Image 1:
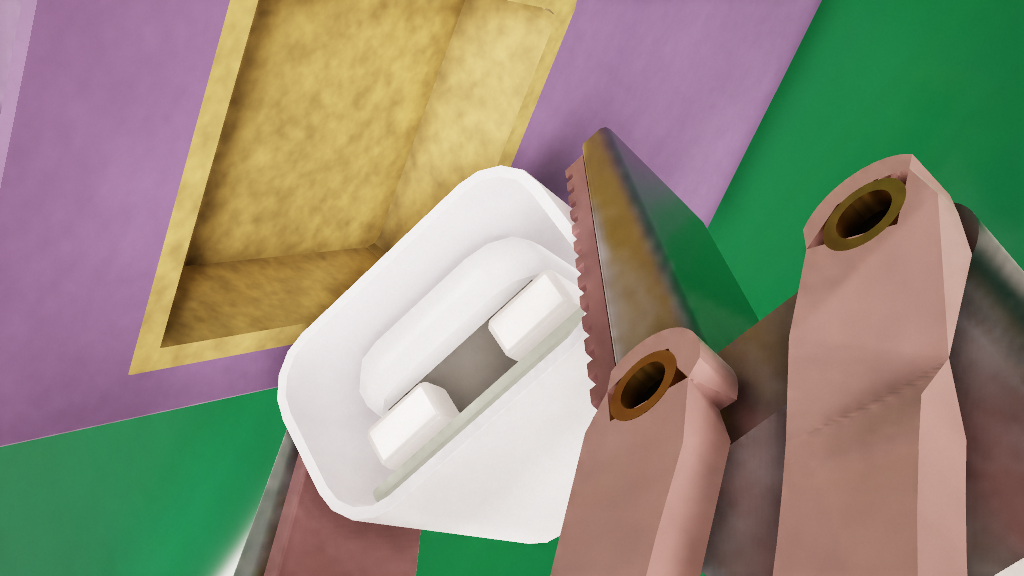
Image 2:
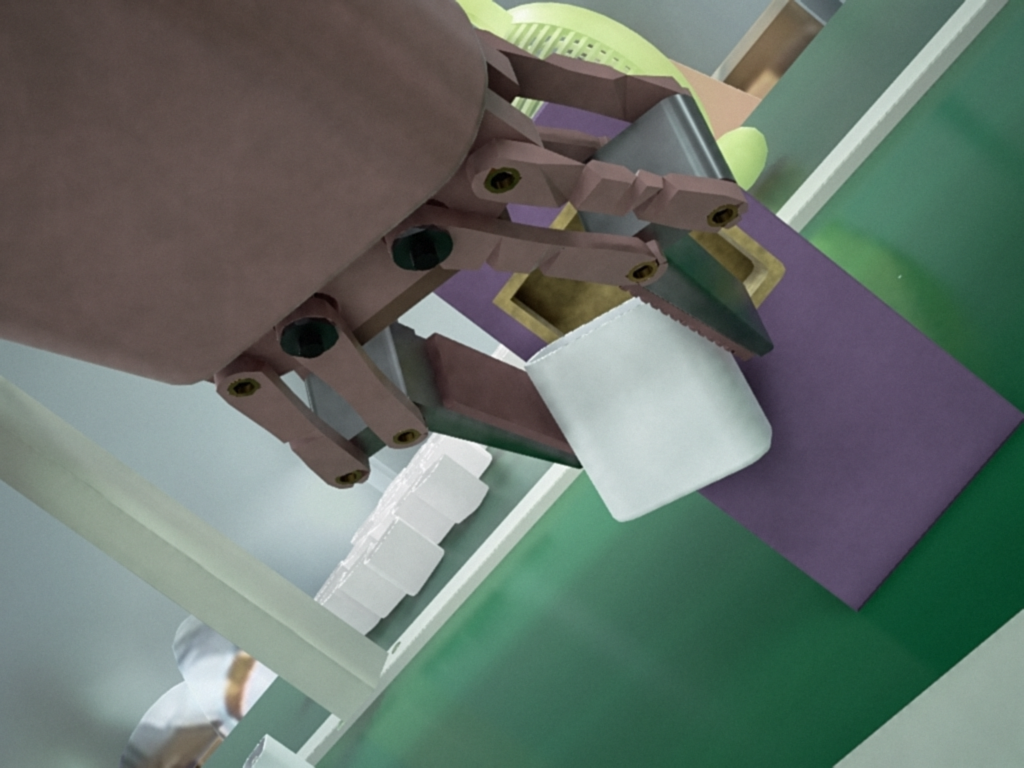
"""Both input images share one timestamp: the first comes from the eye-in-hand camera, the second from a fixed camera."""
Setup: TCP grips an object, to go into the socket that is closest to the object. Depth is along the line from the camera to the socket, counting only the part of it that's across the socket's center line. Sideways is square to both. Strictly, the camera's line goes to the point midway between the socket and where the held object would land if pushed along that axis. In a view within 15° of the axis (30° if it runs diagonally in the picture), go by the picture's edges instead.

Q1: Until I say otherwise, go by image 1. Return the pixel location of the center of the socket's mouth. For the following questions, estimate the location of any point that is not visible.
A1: (375, 164)
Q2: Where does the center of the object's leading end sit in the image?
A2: (471, 307)
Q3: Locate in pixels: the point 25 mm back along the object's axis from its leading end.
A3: (561, 443)
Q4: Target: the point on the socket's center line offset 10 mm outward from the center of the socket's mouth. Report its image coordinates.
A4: (426, 203)
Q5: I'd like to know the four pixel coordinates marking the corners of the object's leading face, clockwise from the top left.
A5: (278, 354), (483, 160), (629, 268), (463, 416)
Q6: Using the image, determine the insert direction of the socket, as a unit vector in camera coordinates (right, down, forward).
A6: [-0.70, -0.53, 0.49]
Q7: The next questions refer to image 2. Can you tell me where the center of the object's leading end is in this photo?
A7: (657, 384)
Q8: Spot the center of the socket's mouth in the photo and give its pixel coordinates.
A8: (641, 284)
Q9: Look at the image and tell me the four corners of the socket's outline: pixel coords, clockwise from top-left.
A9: (623, 150), (772, 269), (657, 412), (509, 299)
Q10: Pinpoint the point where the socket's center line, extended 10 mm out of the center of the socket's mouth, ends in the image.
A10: (646, 288)
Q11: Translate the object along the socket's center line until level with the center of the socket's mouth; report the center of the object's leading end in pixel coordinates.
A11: (652, 377)
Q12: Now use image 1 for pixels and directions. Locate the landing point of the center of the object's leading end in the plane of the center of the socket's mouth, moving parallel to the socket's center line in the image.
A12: (424, 270)
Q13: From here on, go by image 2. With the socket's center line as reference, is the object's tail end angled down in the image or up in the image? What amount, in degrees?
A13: Down, 3.6 degrees
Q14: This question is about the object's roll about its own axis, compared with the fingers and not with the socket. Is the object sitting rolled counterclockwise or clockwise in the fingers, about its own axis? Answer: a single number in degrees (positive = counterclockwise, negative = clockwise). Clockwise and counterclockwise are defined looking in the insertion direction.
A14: -6.2
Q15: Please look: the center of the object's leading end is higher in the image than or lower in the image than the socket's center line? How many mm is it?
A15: Lower, 24.7 mm
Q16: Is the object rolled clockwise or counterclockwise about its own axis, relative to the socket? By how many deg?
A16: Clockwise, 21.8 degrees
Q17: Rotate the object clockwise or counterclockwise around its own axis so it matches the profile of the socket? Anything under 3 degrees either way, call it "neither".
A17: Counterclockwise
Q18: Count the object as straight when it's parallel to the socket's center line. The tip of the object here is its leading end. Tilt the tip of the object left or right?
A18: Left
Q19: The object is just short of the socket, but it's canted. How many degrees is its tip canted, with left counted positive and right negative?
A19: -15.4°
